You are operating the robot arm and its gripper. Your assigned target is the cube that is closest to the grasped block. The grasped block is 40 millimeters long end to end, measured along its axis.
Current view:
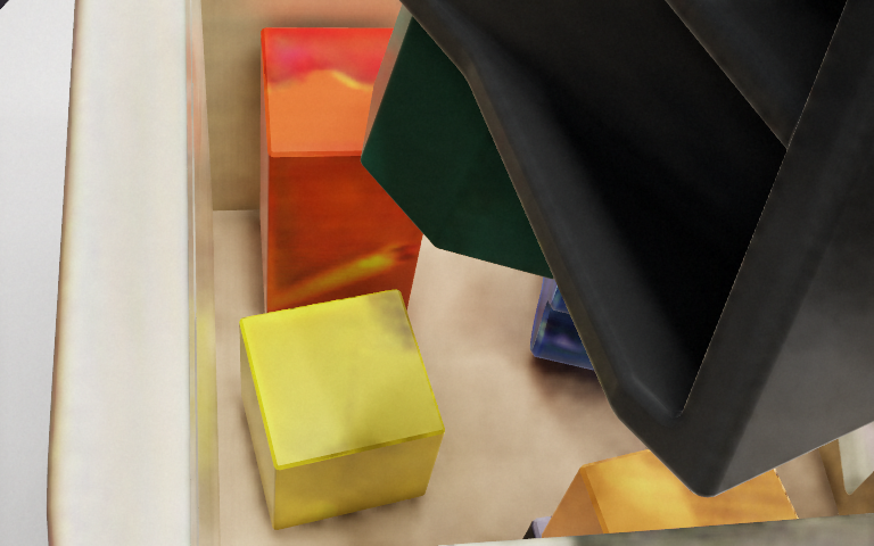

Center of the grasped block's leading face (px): (501, 161)
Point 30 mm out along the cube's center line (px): (352, 280)
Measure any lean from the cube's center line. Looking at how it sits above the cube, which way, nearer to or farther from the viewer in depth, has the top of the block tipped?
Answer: Away from the viewer
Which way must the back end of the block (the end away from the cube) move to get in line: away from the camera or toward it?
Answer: Toward it
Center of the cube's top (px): (340, 373)
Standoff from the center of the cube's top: 59 mm
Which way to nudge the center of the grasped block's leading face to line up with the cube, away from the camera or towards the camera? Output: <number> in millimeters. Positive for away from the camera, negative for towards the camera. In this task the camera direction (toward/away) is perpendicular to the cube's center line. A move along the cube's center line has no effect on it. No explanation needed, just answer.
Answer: -4
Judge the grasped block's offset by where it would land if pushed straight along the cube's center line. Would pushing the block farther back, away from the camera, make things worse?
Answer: Yes
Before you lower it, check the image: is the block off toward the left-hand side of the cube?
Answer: No
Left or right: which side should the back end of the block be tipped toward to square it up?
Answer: Left
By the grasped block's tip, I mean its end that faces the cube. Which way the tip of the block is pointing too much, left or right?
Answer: It points too much to the left.
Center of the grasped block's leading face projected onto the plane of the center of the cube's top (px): (442, 371)
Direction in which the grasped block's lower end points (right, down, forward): [-0.30, 0.62, 0.73]
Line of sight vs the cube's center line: 28°
